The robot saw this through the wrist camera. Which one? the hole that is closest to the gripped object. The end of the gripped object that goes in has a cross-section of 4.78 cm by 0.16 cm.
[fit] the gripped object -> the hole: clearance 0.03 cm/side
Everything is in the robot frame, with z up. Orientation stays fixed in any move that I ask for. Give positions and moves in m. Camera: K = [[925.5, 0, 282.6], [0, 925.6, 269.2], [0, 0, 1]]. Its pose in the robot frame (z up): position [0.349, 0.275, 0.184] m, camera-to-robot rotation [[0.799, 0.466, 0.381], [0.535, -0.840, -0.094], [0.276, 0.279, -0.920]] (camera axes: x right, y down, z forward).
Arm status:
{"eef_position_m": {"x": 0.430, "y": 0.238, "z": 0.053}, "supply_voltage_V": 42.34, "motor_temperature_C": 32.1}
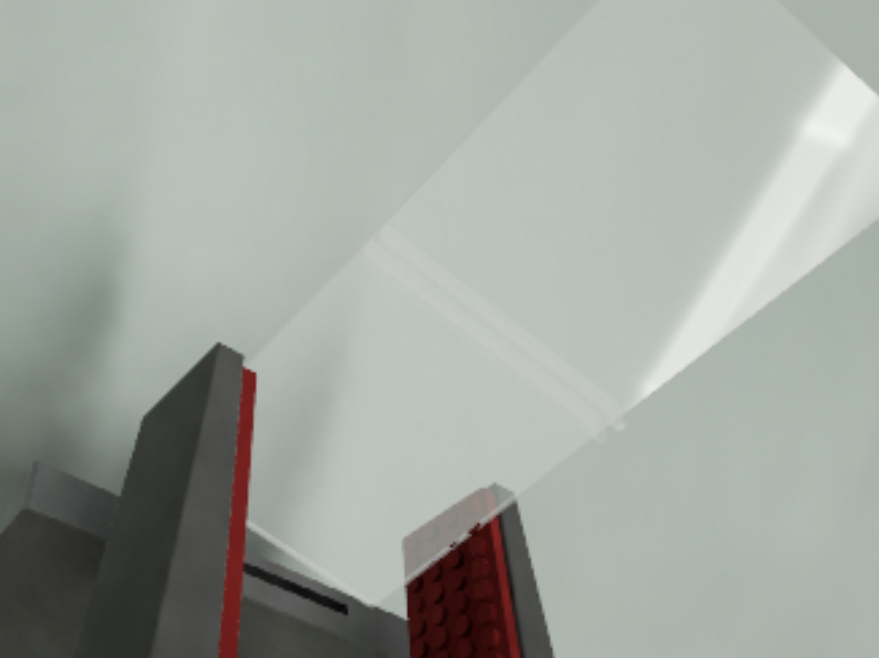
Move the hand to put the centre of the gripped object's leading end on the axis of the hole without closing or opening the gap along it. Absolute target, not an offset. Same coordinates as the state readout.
{"x": 0.429, "y": 0.237, "z": 0.054}
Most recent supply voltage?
42.34 V
